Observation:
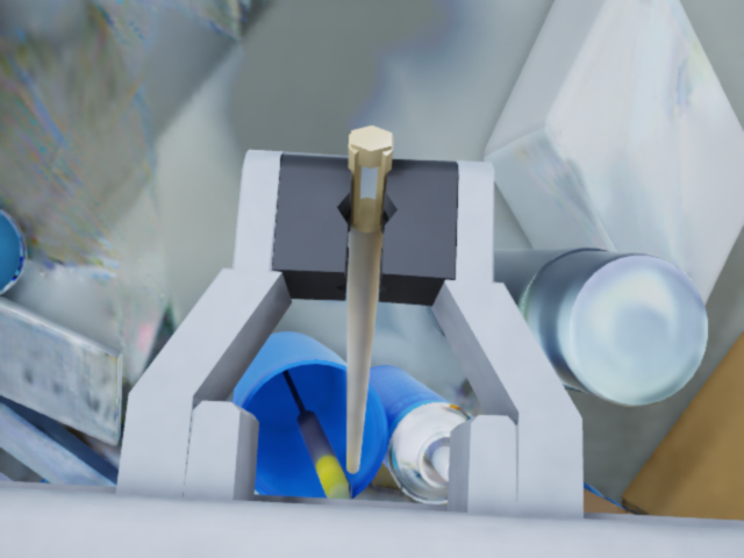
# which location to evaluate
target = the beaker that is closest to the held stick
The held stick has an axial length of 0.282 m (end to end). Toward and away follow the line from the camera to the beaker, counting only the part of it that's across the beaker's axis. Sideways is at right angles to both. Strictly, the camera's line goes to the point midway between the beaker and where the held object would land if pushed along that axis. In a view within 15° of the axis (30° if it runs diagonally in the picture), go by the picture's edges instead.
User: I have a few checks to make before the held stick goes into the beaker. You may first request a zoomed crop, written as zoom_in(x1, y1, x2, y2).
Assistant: zoom_in(90, 188, 460, 558)
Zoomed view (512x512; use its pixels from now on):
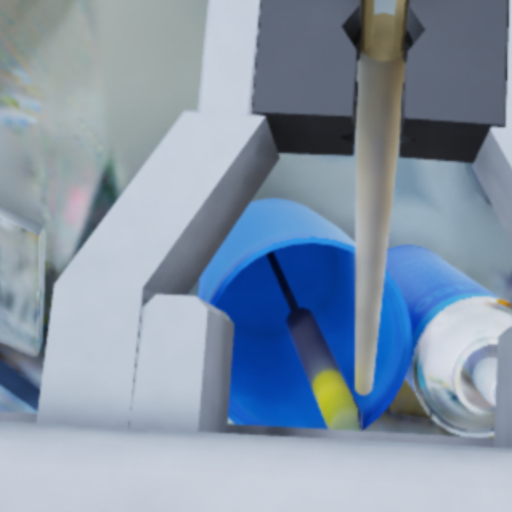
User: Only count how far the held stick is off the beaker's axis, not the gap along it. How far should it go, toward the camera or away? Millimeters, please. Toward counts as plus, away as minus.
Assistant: +15.9 mm
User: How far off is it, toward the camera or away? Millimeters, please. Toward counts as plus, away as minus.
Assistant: -15.9 mm
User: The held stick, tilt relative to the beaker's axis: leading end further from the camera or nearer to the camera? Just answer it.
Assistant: Further
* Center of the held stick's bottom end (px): [363, 386]
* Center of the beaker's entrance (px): [308, 343]
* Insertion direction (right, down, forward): [-0.19, -0.04, 0.98]
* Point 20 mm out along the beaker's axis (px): [315, 357]
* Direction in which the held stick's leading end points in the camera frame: [-0.03, 0.37, 0.93]
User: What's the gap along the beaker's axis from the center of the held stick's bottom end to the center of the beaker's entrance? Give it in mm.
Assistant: Hard to tell from nearly end-on: probably 5 to 45 mm. A side view would help.
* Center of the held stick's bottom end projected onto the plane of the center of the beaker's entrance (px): [353, 368]
